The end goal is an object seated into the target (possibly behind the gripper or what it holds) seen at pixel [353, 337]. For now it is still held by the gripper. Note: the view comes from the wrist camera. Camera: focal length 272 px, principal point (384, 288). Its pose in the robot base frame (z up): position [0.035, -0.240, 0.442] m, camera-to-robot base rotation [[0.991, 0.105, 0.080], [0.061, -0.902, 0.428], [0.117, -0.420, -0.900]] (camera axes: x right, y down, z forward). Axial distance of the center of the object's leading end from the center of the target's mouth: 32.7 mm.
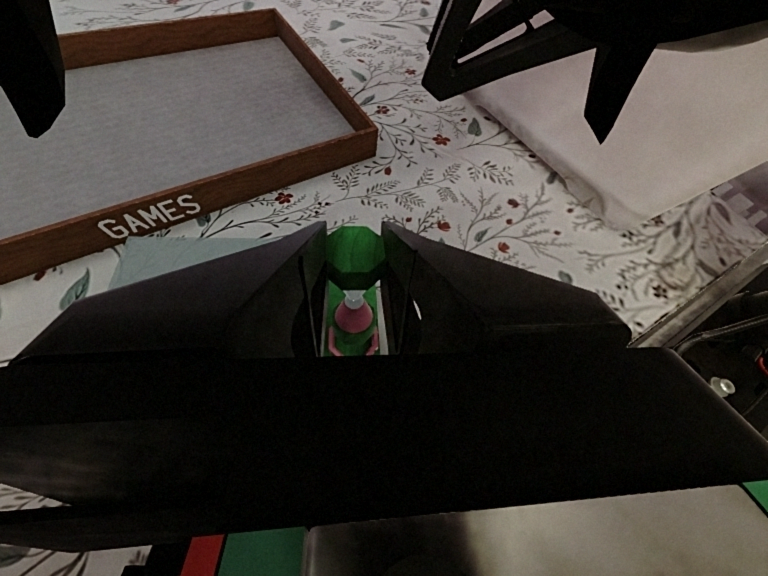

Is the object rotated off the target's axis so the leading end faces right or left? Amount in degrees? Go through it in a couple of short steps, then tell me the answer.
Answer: Leading end at (353, 326)
50 mm back along its center line: (354, 270)
If it were straight, that would be at (356, 286)
The difference has a component of 2.5 px left
At about 2.63 px/mm, that's 2.5 / 2.63 = 1.0 mm
Its top leans asin(1.0 / 50) = 1° that way, so its leading end points right
Answer: 1 deg right
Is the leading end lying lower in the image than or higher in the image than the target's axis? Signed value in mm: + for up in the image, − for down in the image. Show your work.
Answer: Leading end at (353, 326), target at (353, 337)
Gap along the axis ≈ 32.7 mm
Pushed straight in, it lands at (353, 340)
Its miss has a component of 3.5 px down in the image
Scale that way ≈ 1.52 px/mm
Offset = 3.5 / 1.52 = 2.3 mm
Answer: -2.3
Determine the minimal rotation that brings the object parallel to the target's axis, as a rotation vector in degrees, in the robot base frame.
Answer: [8, 2, 0]
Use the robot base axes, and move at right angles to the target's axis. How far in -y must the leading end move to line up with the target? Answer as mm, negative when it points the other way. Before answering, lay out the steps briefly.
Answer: Move right ≈ 0.2 mm, along [1.00, 0.06, 0.00]
Move down in the image ≈ -2.3 mm, along [0.06, -1.00, 0.00]
y: 0.2 × 0.06 + -2.3 × -1.0 = 2.3 mm
Answer: -2.3
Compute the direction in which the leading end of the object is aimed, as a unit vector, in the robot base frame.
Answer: [0.03, -0.14, -0.99]
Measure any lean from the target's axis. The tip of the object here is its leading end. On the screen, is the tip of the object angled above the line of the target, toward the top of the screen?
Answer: No
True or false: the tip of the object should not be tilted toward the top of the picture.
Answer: False
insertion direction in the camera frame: [-0.12, 0.42, 0.90]
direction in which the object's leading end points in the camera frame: [-0.10, 0.55, 0.83]
